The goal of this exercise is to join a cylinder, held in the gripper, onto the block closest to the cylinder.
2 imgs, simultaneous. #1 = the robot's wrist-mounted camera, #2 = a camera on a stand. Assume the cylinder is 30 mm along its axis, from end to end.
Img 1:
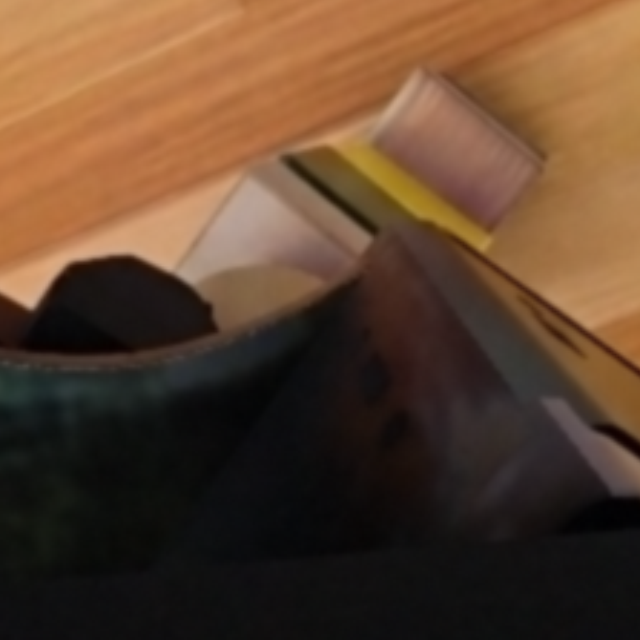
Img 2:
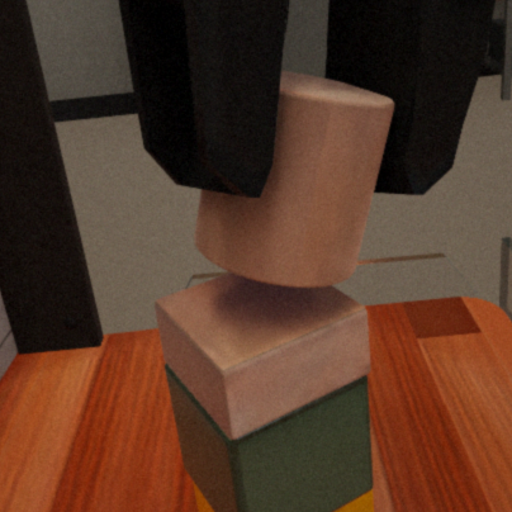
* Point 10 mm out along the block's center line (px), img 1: (252,339)
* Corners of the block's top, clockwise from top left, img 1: (248,162), (431,312), (294,478), (121,337)
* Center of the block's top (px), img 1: (272,325)
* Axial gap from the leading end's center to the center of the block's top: 10.0 mm
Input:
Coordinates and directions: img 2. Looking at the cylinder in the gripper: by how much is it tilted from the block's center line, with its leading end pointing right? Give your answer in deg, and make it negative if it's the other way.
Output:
-16
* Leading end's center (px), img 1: (264,373)
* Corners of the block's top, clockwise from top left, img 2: (151,298), (281,251), (370,306), (221,371)
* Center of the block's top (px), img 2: (255,302)
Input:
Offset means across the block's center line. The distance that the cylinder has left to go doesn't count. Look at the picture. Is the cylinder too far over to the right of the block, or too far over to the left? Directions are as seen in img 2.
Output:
right
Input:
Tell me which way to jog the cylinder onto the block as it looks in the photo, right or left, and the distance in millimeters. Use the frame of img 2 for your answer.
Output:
Left, 4.4 millimeters
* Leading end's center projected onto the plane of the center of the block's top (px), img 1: (283,356)
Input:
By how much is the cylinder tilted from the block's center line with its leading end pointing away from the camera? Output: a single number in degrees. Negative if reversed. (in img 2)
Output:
-4
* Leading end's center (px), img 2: (274,252)
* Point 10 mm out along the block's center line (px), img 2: (250,254)
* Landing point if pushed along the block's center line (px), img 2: (279,301)
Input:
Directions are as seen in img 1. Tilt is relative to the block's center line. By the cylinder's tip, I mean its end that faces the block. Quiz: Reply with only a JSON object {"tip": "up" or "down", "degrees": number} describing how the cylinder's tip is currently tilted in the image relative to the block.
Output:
{"tip": "up", "degrees": 13}
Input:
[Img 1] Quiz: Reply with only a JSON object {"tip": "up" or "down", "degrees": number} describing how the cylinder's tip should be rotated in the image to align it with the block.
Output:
{"tip": "down", "degrees": 13}
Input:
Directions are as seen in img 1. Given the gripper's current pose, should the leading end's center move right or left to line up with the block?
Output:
Left
